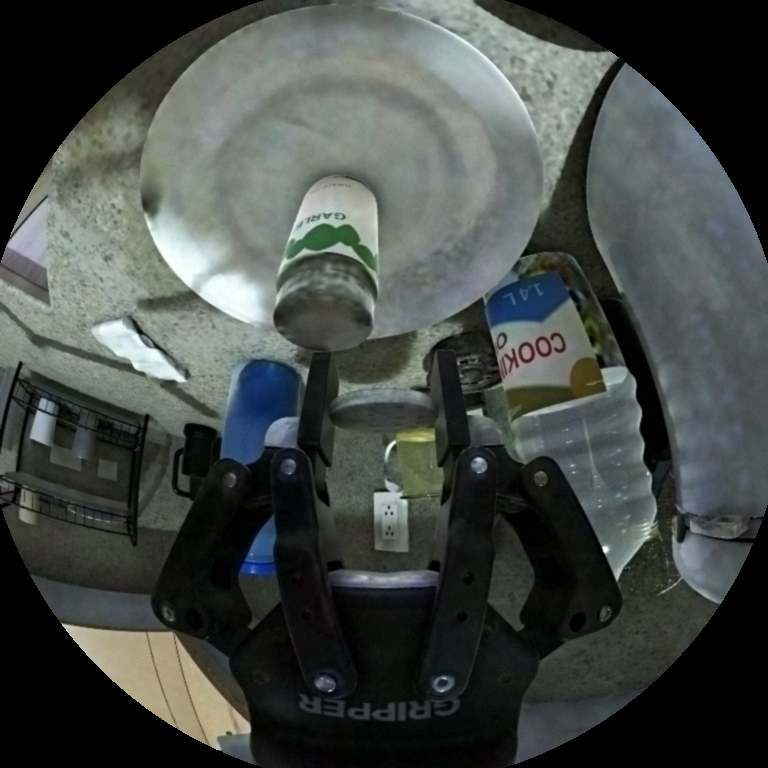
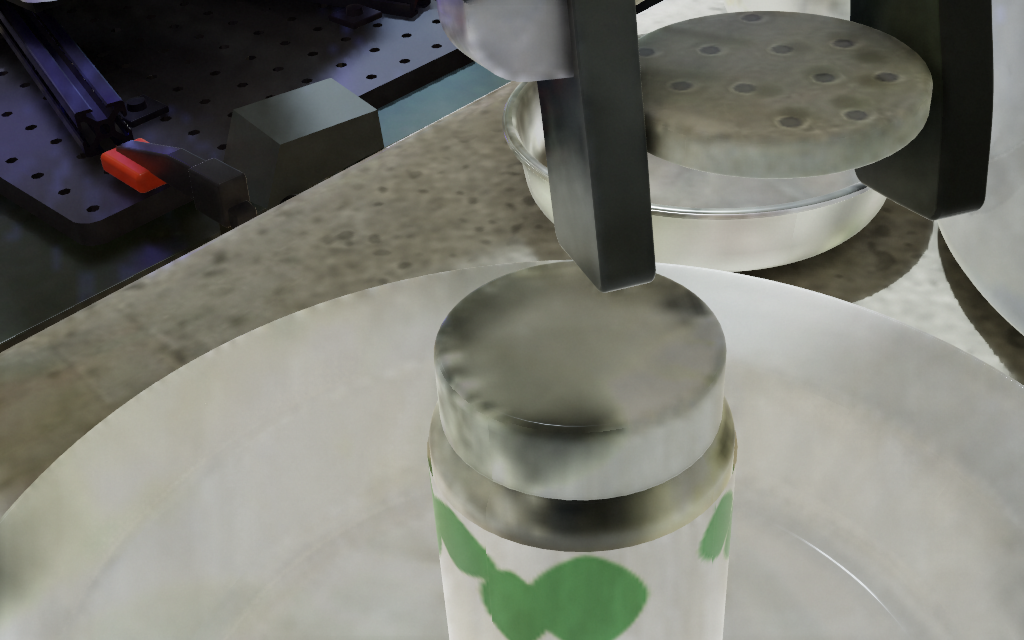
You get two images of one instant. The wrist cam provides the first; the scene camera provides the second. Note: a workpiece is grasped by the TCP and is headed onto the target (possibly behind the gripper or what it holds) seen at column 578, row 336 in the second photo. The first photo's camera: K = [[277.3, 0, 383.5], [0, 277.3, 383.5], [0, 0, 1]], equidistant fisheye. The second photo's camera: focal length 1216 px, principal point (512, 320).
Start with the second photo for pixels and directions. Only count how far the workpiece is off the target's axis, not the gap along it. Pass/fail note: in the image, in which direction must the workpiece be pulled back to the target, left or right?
Left
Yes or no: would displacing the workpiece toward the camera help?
Yes
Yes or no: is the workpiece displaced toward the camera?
No
